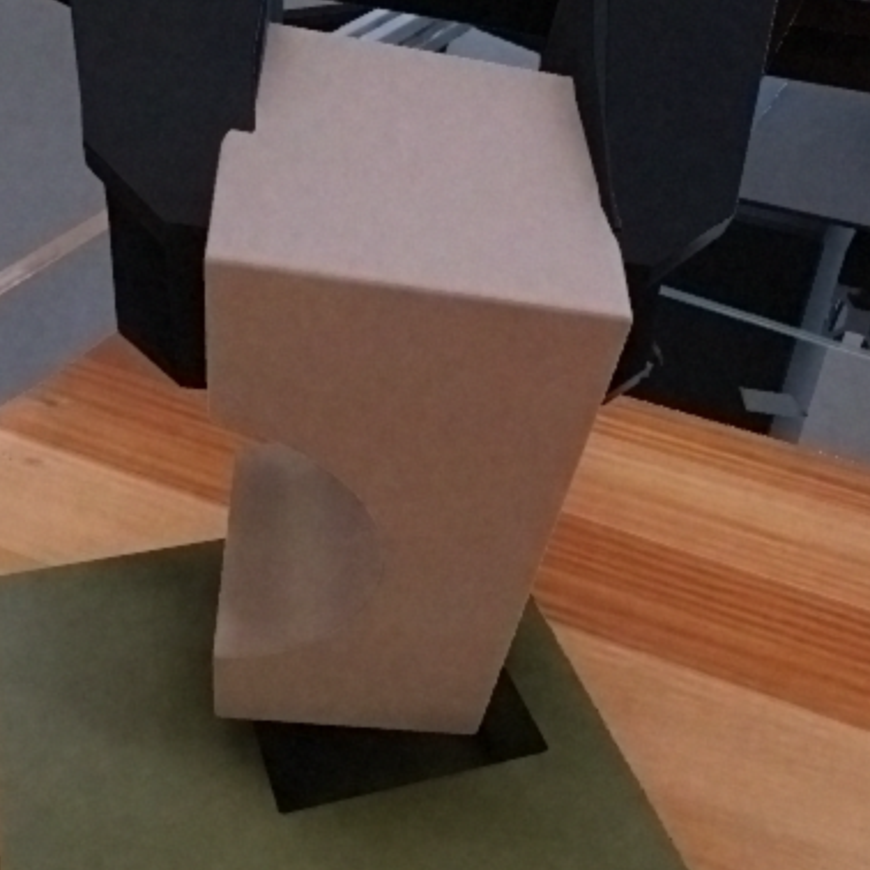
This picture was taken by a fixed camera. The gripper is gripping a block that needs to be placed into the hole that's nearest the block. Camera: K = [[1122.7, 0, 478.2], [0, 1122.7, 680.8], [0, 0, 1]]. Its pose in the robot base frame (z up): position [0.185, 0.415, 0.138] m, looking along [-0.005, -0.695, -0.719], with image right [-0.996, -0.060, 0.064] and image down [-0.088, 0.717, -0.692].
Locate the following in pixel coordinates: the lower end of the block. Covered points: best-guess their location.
[351, 622]

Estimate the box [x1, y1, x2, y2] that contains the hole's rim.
[224, 581, 549, 815]

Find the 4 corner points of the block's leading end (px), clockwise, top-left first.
[234, 516], [469, 540], [476, 736], [213, 719]

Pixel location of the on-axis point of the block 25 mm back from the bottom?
[376, 487]

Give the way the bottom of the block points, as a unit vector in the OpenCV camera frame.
[-0.20, 0.51, 0.83]

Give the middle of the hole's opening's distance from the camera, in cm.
13.9 cm

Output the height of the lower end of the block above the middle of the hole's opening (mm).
6.1

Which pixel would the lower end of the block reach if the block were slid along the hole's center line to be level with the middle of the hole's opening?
[352, 658]

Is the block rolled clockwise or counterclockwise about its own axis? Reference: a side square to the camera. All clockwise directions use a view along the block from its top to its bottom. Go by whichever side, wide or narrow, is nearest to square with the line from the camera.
Counterclockwise

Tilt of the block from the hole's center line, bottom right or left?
Left

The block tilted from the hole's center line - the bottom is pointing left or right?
Left

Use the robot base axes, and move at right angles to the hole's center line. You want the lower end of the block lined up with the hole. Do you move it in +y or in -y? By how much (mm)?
4.3 mm +y

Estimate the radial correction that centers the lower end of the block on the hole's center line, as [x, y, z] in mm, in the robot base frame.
[-4.1, 4.3, 0.0]

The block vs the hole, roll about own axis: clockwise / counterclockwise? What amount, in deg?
16° clockwise

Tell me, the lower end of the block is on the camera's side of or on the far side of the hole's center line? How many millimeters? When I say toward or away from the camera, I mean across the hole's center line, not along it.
4.9 mm to the far side

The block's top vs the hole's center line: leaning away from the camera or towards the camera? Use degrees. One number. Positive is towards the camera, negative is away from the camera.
13

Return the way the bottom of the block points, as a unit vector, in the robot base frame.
[0.15, -0.20, -0.97]
